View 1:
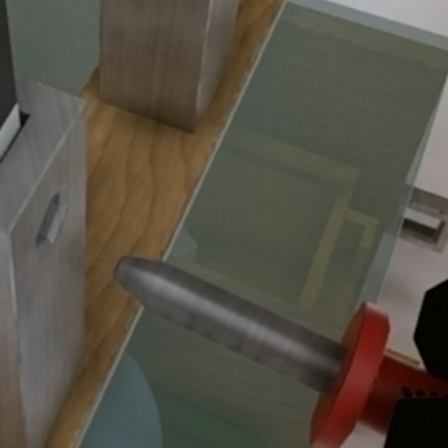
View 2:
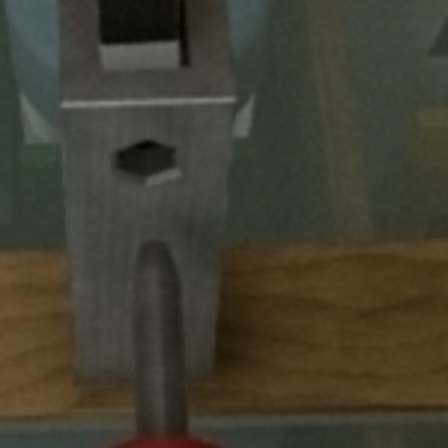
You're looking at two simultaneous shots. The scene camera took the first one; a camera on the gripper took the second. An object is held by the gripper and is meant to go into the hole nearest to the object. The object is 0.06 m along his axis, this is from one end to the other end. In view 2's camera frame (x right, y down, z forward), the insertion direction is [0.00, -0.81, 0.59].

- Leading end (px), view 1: (116, 266)
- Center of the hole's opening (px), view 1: (51, 221)
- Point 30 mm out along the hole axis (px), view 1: (299, 323)
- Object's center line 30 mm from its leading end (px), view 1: (362, 382)
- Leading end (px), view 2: (153, 245)
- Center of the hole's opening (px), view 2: (147, 163)
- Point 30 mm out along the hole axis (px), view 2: (159, 389)
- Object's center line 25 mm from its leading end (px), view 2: (162, 445)
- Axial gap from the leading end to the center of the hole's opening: 8.4 mm
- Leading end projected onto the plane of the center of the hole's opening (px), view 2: (150, 187)
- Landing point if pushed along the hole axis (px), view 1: (53, 240)
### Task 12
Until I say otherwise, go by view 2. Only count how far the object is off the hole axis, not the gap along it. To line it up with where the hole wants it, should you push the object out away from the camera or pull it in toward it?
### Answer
Pull in
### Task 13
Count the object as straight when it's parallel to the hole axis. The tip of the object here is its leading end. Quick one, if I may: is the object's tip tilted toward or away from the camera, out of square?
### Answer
Toward
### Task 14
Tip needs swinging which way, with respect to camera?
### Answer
Away from the camera.
